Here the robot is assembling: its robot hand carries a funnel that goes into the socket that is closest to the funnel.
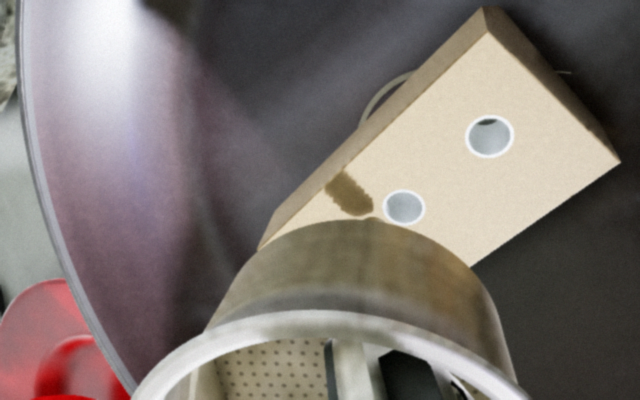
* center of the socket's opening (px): (403, 207)
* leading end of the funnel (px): (372, 231)
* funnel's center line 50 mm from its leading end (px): (359, 329)
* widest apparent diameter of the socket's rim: 37 px
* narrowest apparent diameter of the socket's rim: 30 px
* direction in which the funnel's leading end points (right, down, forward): [0.14, -0.38, 0.91]
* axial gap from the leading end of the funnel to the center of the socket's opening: 6.2 mm
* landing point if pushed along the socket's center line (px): (375, 220)

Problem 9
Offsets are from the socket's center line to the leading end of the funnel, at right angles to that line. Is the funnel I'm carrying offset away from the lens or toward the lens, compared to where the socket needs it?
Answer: It's offset away from the lens.

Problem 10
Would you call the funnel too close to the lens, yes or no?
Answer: No

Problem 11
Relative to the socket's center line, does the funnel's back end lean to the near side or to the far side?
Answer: near side

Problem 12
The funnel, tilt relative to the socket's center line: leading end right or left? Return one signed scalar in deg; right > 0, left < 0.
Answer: -2

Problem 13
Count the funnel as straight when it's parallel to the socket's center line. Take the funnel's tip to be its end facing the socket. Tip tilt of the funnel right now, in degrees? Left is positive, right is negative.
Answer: +2°
